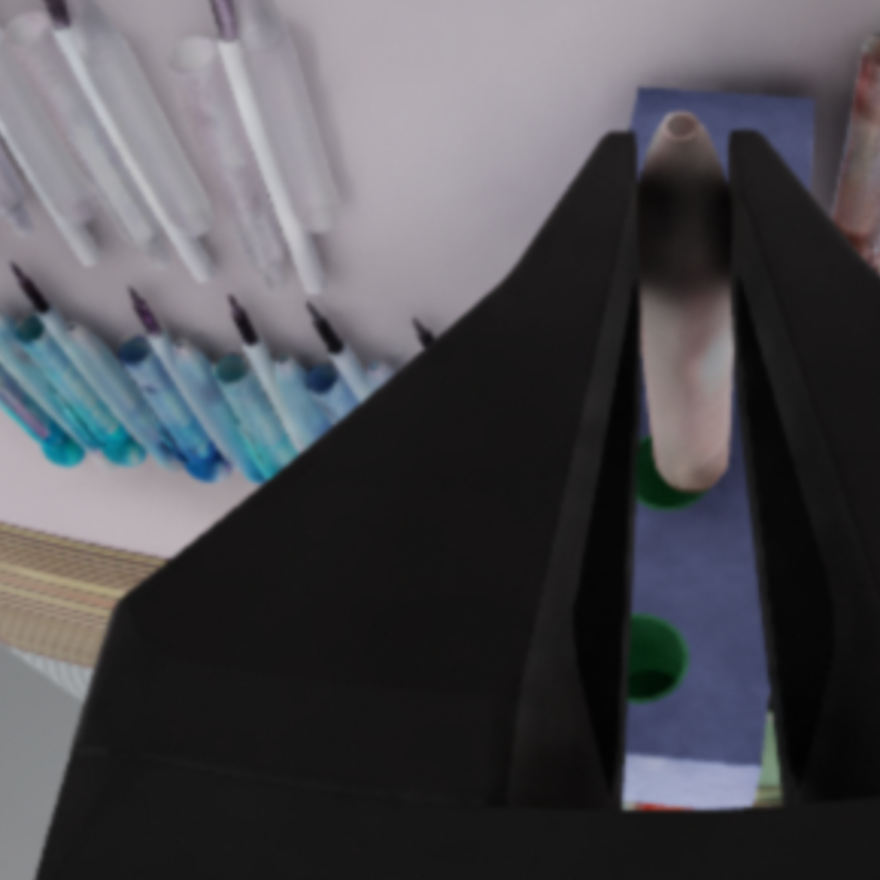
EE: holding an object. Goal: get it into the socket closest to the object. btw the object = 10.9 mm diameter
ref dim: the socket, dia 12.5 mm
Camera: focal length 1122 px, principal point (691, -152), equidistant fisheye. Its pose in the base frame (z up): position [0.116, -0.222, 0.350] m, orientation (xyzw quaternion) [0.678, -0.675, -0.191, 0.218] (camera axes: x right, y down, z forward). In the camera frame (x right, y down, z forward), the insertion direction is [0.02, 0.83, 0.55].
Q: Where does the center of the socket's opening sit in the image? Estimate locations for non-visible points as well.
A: (668, 470)

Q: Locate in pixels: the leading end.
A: (691, 466)

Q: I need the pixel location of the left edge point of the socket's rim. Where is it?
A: (626, 472)

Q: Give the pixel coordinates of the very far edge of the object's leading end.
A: (689, 439)

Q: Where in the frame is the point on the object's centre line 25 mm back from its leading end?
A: (689, 401)

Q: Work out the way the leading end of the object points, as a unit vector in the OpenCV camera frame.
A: [0.01, 0.79, 0.61]

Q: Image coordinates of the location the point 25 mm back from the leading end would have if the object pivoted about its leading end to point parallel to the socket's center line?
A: (688, 390)

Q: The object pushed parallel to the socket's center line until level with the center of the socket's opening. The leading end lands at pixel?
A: (692, 469)

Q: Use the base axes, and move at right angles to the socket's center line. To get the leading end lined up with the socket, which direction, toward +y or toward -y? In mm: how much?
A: 3.6 mm +y

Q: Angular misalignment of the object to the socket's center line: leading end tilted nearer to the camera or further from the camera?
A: Further

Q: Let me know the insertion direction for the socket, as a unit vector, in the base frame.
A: [-1.00, -0.03, 0.00]

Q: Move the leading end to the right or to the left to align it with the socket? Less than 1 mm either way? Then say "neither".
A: Left

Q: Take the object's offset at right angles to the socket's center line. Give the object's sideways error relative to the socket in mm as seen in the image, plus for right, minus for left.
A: +3.6 mm

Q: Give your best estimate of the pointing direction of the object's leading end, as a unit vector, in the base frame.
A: [-1.00, -0.03, -0.07]
